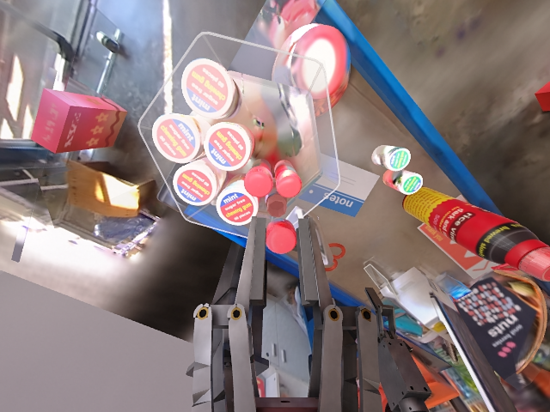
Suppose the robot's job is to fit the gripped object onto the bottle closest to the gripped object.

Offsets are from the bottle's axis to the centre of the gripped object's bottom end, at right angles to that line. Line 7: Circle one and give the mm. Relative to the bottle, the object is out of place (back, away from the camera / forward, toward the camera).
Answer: Back, away from the camera, 7.5 mm
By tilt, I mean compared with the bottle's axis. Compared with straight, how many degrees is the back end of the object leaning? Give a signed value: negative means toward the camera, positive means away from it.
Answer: -10.5°
